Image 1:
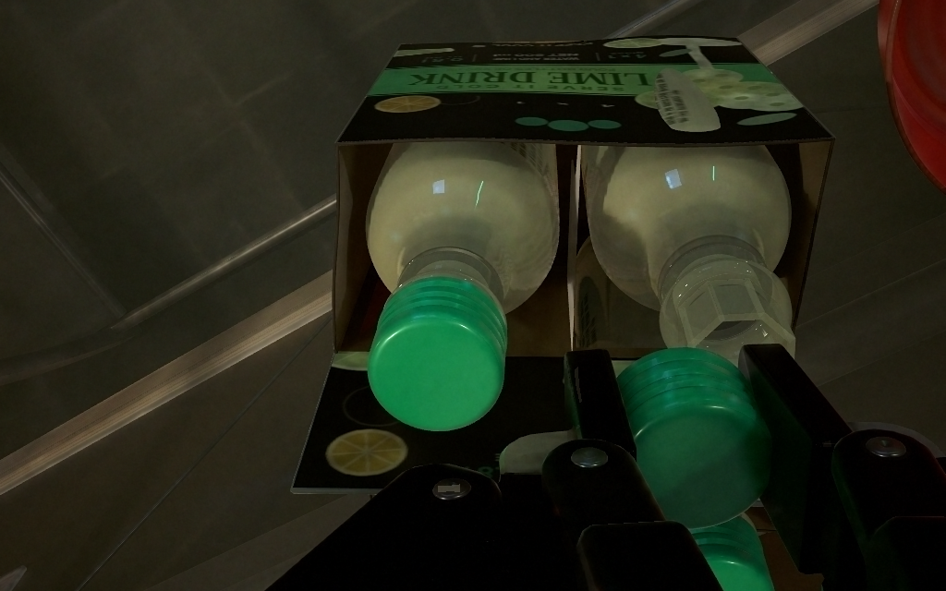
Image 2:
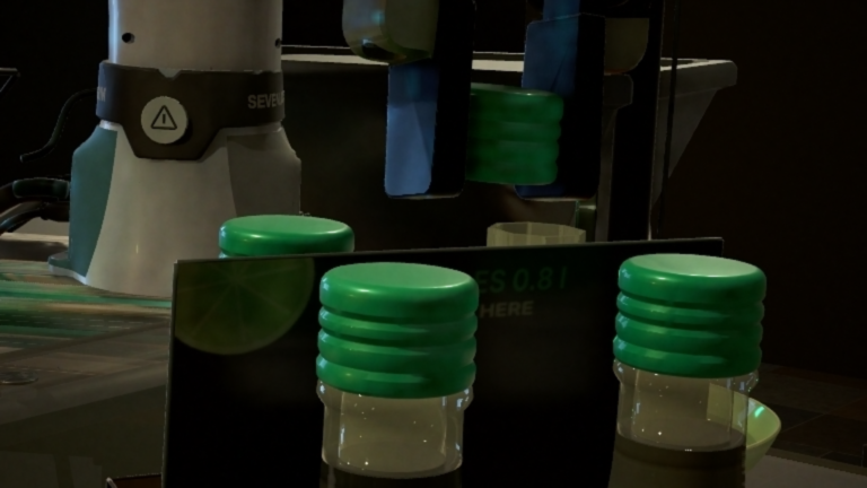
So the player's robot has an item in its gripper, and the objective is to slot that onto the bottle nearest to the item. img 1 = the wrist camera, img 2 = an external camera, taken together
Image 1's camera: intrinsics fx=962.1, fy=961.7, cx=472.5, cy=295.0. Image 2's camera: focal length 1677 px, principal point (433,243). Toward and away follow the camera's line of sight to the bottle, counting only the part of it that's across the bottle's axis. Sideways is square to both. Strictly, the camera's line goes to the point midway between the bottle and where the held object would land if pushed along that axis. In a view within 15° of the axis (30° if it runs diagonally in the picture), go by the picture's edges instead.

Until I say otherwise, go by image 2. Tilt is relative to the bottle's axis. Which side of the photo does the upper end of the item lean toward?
The right.

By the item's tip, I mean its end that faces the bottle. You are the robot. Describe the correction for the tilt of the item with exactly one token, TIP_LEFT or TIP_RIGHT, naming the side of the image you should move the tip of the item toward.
TIP_RIGHT

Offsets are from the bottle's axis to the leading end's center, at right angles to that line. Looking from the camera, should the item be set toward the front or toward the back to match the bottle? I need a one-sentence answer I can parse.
It should be set toward the back.

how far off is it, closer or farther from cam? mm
closer, 8.9 mm
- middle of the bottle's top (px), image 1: (740,360)
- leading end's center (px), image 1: (676,408)
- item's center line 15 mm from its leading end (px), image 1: (692,461)
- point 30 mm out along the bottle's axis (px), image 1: (777,458)
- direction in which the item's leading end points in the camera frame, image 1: [0.01, -0.45, 0.89]
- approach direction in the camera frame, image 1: [0.06, -0.44, 0.89]
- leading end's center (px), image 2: (491,176)
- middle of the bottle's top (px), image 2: (536,229)
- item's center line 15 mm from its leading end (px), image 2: (499,101)
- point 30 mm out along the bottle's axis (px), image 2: (545,82)
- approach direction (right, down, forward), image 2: [-0.05, 0.99, 0.16]
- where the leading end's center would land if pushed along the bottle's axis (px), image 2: (488,233)
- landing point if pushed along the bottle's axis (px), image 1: (668,374)
